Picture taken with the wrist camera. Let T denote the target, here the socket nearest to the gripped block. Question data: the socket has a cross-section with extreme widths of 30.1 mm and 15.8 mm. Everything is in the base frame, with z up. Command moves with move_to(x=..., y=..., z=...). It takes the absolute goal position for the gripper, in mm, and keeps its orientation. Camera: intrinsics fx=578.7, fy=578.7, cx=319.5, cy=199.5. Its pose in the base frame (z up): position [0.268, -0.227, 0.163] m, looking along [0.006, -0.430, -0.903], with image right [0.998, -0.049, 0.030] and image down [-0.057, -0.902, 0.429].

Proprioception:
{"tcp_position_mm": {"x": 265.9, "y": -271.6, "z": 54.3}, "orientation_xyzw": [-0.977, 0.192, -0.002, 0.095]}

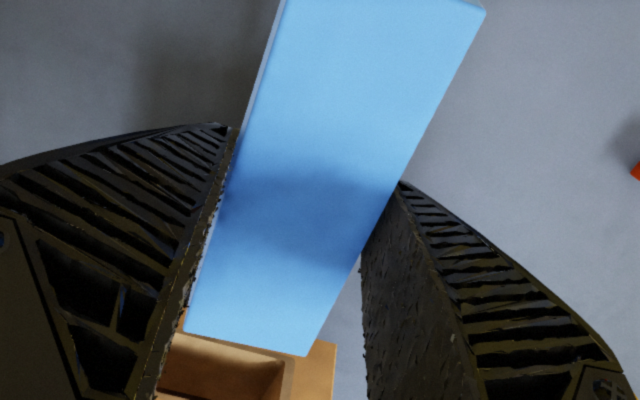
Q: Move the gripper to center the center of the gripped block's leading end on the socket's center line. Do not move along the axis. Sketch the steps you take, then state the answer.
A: Now at {"x": 265.9, "y": -271.6, "z": 54.3}
Move by {"x": -1.3, "y": -1.6, "z": 4.6}
x: 265.9 - 1.3 = 264.6
y: -271.6 - 1.6 = -273.2
z: 54.3 + 4.6 = 58.9
=> move_to(x=264.6, y=-273.2, z=58.9)
